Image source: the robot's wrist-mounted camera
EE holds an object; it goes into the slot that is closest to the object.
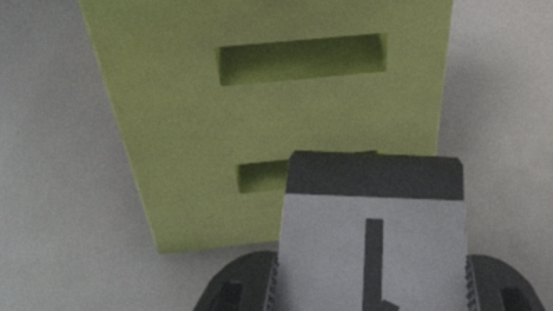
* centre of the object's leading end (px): (375, 167)
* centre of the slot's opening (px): (303, 59)
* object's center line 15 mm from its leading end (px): (373, 248)
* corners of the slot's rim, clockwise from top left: (214, 47), (387, 32), (386, 71), (220, 86)
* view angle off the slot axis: 50 deg
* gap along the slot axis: 23 mm
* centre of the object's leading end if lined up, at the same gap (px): (316, 174)
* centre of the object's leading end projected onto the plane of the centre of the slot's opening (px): (358, 54)
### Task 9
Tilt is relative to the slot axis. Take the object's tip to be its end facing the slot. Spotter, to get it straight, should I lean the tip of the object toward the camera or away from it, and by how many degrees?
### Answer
Toward the camera, 7°
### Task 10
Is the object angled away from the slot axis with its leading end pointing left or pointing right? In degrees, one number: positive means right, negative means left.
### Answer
+9
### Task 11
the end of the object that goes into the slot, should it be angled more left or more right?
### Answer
left
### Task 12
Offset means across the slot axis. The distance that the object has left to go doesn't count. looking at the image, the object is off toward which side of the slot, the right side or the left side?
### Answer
the right side
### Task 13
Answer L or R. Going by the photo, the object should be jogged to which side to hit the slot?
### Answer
L
